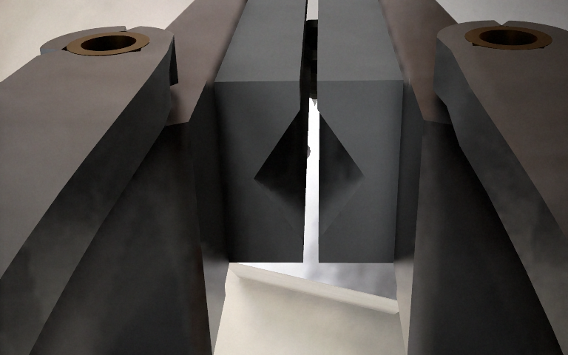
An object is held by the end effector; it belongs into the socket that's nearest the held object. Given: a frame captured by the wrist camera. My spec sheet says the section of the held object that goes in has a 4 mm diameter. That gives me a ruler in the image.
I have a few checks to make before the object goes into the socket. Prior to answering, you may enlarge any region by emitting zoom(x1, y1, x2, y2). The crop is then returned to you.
zoom(260, 20, 420, 180)
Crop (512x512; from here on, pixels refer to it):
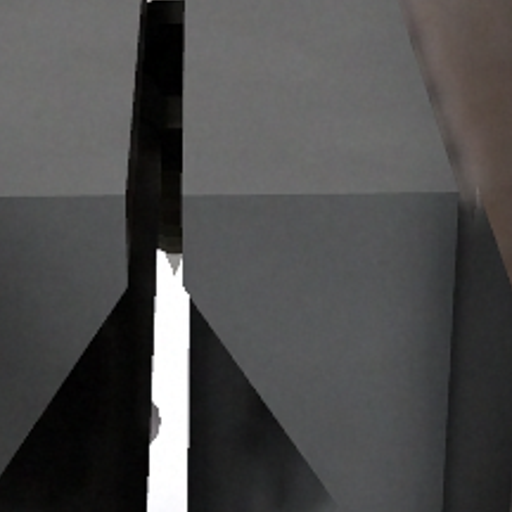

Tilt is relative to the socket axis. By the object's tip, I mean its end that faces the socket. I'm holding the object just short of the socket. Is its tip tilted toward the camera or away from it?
Toward the camera.

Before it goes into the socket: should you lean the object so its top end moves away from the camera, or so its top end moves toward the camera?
toward

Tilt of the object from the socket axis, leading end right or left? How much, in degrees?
0°

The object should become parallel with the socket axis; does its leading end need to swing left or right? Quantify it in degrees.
0°

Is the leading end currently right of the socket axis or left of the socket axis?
Right

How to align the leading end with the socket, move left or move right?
Left

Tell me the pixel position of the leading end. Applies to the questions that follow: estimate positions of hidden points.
[174, 277]

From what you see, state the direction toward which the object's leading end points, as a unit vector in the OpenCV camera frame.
[0.05, 0.32, 0.95]

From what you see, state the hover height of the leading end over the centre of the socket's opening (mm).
29.6 mm

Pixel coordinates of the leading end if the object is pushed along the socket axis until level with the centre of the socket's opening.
[177, 416]
